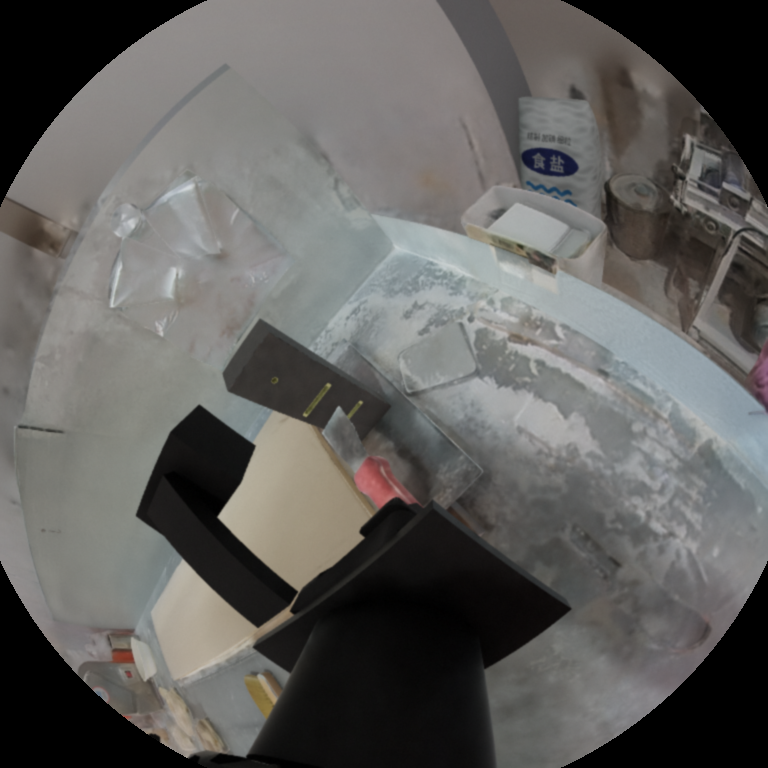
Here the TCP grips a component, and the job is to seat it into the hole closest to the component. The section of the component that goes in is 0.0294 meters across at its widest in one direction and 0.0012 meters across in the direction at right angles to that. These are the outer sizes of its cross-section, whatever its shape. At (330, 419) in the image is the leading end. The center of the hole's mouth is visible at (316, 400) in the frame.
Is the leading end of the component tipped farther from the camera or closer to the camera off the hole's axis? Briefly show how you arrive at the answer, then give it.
If it were straight, the component would be seen about 50° from end-on
It's seen about 48° from end-on
Its rear end leans 50 - 48 = 2° closer to the camera, so its leading end points farther from the camera
=> Farther
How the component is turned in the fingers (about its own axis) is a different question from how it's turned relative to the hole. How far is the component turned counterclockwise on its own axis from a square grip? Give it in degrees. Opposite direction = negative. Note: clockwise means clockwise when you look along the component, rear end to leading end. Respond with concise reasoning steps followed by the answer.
Across its leading end, its midline runs from (322, 432) to (338, 405)
Square in the fingers, that would run from (320, 432) to (340, 406)
So it's rolled about 11° counterclockwise
=> 11
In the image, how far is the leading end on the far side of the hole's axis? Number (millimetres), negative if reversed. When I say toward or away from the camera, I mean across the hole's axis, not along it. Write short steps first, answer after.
Leading end at (330, 419), hole at (316, 400)
Gap along the axis ≈ 30.2 mm
Pushed straight in, it lands at (315, 398)
Its miss has a component of 2.3 px closer to the camera
Scale that way ≈ 0.79 px/mm
Offset = 2.3 / 0.79 = 2.9 mm
=> -2.9
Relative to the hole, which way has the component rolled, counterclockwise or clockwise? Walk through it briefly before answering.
Across its leading end, its midline runs from (322, 432) to (338, 405)
Matched to the hole, that would run from (320, 432) to (340, 406)
So it's rolled about 11° counterclockwise
=> Counterclockwise
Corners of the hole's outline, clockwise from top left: (326, 385), (329, 387), (308, 414), (304, 413)
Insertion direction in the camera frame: [-0.57, -0.54, 0.62]
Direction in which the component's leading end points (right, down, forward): [-0.56, -0.52, 0.65]
